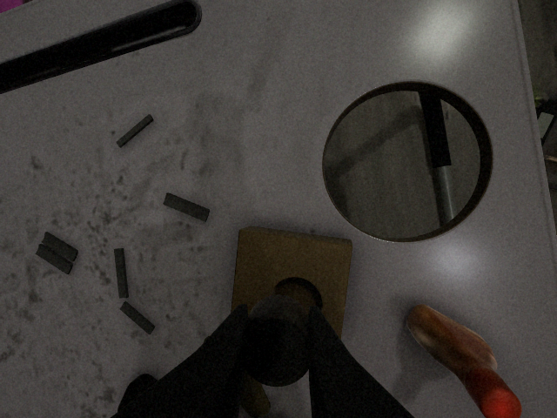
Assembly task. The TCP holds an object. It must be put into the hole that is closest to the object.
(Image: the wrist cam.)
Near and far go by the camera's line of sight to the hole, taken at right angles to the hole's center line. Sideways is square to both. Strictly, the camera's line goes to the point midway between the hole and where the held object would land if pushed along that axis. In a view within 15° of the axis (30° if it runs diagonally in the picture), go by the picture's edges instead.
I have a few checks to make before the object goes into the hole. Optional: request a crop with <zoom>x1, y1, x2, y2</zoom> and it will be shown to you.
<zoom>220, 240, 360, 380</zoom>
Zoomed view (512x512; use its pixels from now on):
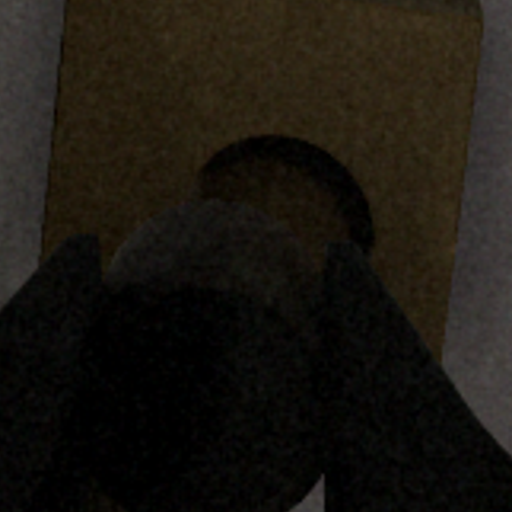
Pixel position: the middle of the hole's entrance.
(276, 231)
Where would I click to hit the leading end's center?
(213, 311)
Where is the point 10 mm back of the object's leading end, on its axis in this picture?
(209, 356)
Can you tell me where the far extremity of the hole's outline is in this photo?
(238, 315)
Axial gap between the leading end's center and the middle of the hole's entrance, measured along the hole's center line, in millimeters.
32 mm
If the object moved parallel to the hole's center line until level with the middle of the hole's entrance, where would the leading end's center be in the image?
(263, 208)
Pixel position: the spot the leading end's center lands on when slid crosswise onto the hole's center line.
(230, 341)
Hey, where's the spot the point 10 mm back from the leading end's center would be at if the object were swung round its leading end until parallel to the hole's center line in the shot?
(191, 356)
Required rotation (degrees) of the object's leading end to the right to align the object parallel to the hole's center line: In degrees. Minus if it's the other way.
9
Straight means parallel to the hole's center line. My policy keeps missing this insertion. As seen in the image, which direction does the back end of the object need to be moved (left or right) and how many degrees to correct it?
Left, 9 degrees
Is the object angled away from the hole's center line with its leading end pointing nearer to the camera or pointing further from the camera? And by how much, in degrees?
5° further
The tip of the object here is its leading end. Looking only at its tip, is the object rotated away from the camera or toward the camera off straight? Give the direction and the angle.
Away from the camera, 5°
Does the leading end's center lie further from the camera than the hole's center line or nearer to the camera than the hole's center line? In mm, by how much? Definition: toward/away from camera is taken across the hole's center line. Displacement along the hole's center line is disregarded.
2 mm nearer
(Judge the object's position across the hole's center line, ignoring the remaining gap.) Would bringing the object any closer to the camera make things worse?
Yes
